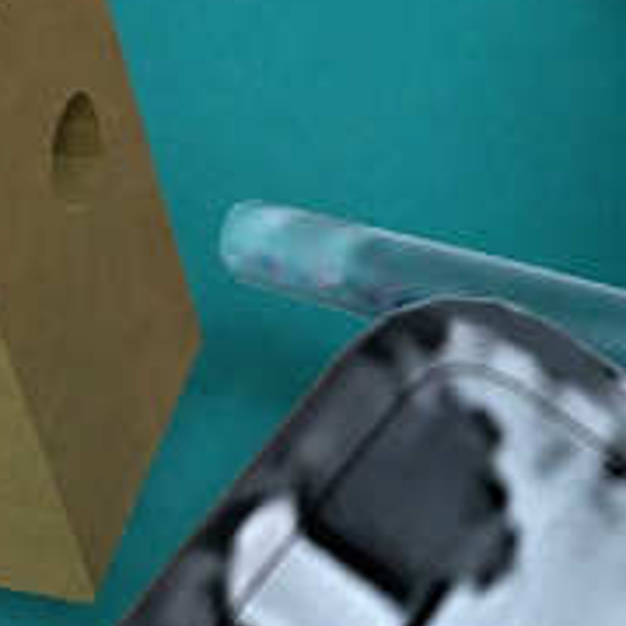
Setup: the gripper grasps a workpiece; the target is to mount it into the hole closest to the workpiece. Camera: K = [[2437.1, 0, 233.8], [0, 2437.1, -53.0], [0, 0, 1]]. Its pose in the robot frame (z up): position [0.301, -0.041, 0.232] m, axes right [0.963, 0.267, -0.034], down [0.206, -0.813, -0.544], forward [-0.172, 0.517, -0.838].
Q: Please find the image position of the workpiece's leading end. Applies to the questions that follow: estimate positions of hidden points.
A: (230, 237)
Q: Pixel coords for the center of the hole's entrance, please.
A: (78, 152)
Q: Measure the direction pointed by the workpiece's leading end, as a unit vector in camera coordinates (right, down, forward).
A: [-0.93, -0.21, 0.31]
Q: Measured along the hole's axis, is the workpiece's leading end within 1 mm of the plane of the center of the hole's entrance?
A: No
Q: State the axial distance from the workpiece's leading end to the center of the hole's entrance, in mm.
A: 8 mm
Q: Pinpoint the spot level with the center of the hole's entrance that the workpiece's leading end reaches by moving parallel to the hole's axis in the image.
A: (119, 221)
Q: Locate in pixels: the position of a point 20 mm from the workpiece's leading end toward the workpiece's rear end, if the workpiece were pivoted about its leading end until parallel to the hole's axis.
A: (515, 276)
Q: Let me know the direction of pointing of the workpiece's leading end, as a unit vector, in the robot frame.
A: [-0.99, 0.08, -0.11]
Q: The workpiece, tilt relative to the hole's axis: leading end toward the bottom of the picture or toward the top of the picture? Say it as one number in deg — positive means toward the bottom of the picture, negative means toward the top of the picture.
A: -7
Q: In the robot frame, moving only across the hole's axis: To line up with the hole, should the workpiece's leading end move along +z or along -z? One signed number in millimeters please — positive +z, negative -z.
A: 9
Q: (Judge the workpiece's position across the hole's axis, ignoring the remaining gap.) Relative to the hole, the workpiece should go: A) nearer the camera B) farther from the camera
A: A
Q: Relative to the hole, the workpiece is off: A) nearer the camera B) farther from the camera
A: B
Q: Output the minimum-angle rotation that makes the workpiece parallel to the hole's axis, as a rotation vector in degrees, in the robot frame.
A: [-1, -6, 5]
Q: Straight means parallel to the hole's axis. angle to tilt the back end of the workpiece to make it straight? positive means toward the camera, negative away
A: +3°
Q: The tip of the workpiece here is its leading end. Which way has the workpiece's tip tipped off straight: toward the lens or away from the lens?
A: Toward the lens, by 3°.
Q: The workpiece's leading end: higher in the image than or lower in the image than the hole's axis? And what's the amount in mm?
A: Lower, 4 mm
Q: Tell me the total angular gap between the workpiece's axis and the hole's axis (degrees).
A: 7 deg
